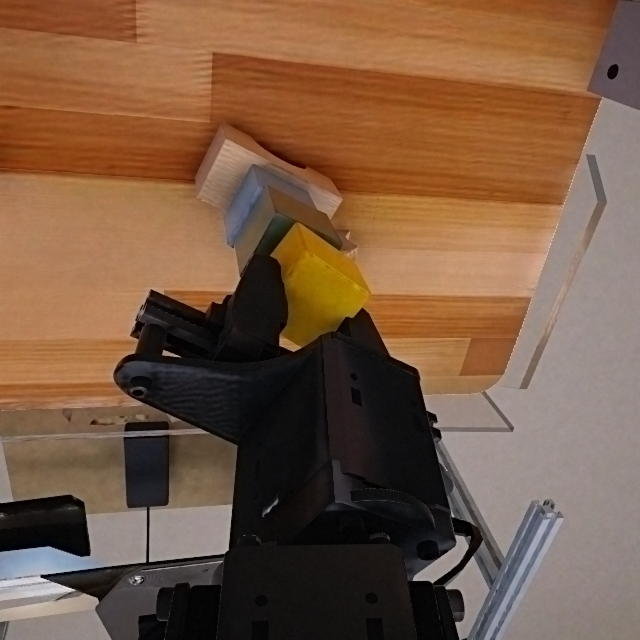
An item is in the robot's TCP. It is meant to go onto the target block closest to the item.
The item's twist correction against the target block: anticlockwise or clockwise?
The twist correction is anticlockwise.
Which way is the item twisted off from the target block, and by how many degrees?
Clockwise, 8°
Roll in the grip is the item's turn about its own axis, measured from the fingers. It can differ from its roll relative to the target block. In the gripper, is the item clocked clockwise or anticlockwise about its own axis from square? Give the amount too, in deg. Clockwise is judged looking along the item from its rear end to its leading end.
Clockwise, 7 degrees
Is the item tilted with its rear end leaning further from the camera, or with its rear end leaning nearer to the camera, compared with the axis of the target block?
Nearer
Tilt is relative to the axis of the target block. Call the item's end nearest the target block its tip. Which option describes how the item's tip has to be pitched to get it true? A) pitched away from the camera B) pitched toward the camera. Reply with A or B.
B
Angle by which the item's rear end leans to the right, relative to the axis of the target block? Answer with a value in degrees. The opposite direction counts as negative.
-2
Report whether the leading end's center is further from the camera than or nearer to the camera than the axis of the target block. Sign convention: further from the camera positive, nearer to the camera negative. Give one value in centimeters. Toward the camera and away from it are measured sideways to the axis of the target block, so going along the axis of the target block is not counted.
0.32
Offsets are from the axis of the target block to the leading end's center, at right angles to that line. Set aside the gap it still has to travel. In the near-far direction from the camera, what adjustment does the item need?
Move it nearer the camera.
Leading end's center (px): [302, 271]
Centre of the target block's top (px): [292, 261]
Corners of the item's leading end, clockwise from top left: [296, 219], [355, 261], [307, 318], [248, 281]
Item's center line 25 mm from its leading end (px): [311, 302]
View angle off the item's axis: 25 degrees
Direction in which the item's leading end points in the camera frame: [-0.15, -0.48, 0.86]
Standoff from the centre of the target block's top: 0.45 cm
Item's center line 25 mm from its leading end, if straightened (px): [315, 306]
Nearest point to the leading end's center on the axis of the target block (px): [294, 266]
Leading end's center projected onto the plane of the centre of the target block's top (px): [300, 266]
